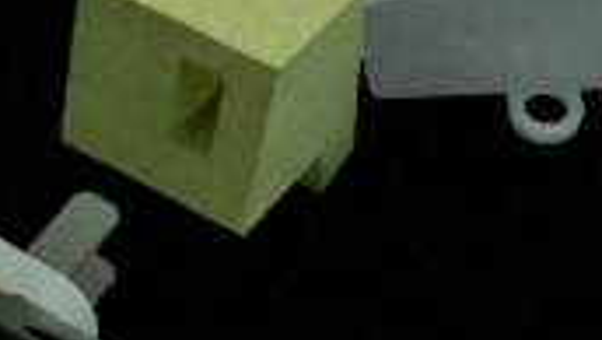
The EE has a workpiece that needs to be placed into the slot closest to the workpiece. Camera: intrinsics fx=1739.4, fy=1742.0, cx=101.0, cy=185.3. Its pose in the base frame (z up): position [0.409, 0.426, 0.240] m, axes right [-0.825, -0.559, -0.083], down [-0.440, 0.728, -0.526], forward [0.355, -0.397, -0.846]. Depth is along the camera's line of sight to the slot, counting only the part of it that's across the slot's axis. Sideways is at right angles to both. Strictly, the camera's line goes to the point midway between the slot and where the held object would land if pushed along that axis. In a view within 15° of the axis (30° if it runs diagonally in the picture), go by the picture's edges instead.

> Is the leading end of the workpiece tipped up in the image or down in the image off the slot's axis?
up
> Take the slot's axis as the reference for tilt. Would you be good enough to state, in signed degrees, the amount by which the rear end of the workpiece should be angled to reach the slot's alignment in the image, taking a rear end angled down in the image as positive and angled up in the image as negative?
-5°
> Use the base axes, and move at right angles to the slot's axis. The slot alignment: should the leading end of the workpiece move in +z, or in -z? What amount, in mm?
-z, 1.0 mm
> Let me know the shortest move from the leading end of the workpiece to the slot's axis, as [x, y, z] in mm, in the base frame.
[4.3, 0.4, -1.0]
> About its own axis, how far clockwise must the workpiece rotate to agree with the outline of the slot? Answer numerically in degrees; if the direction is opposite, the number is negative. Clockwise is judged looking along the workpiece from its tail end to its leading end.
-3
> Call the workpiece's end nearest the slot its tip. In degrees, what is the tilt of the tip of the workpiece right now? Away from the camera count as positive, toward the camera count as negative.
-11°
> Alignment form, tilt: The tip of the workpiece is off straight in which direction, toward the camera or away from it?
The tip is off straight by 11° toward the camera.
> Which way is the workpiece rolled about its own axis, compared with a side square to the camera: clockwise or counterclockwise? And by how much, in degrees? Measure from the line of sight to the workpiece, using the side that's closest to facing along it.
counterclockwise, 21°
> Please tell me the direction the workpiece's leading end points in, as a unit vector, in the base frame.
[0.00, -0.99, -0.13]
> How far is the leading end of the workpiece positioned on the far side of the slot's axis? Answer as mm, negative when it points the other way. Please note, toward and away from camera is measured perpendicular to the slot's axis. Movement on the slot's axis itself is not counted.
-2.9
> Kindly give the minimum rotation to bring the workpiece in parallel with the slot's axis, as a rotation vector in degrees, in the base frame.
[12, 0, 0]
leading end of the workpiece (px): [100, 232]
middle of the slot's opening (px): [195, 108]
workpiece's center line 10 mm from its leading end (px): [55, 285]
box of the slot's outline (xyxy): [166, 55, 226, 160]
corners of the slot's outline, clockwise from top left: [180, 55], [226, 77], [209, 160], [166, 138]
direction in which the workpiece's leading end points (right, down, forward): [0.56, -0.65, 0.51]
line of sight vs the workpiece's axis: 61°
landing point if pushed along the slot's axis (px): [222, 116]
